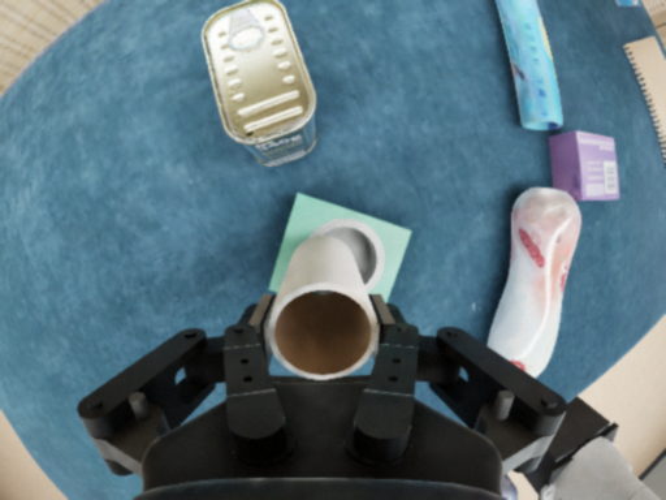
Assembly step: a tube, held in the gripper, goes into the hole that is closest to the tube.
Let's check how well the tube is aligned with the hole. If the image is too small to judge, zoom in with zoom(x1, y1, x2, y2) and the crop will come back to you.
zoom(260, 190, 430, 360)
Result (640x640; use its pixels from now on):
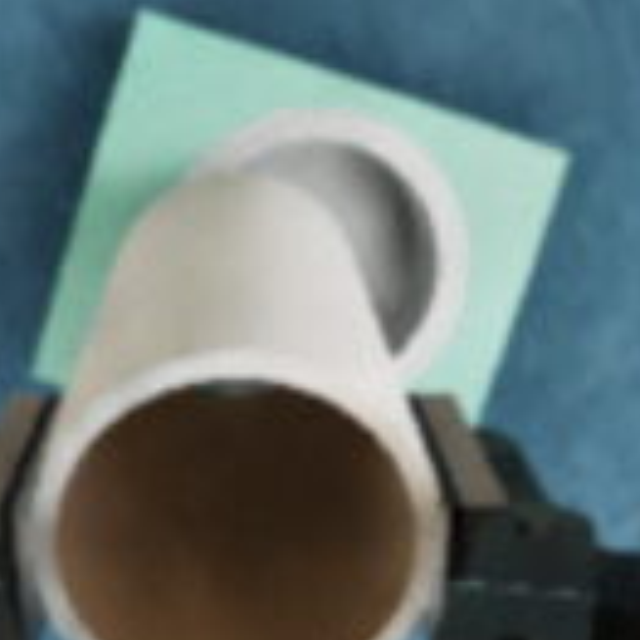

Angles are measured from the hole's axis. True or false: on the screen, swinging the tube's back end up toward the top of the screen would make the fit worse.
False

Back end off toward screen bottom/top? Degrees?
Toward screen bottom, 5°
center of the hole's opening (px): (314, 266)
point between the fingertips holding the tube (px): (232, 475)

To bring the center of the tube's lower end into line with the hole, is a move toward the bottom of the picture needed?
no

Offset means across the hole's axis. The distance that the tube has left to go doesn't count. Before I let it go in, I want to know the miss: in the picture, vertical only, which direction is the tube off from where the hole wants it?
Down
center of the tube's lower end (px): (234, 295)
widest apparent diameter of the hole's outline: 253 px
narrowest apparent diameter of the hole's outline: 246 px
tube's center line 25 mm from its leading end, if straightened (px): (238, 325)
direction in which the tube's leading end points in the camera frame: [-0.03, -0.23, 0.97]
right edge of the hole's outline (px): (439, 265)

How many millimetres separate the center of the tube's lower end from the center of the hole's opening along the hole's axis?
Unclear from nearly end-on: roughly 0 to 20 mm. A look from the side would help.
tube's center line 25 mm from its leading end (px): (234, 338)
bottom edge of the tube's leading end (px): (235, 411)

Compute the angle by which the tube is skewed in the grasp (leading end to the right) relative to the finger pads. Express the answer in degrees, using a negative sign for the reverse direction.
0

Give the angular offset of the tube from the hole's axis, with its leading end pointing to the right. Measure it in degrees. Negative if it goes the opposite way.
+1

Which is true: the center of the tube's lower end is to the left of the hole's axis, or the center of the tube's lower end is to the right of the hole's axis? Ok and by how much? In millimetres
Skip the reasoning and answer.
15.6 mm left

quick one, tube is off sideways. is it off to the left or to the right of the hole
to the left
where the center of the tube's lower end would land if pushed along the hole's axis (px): (233, 288)
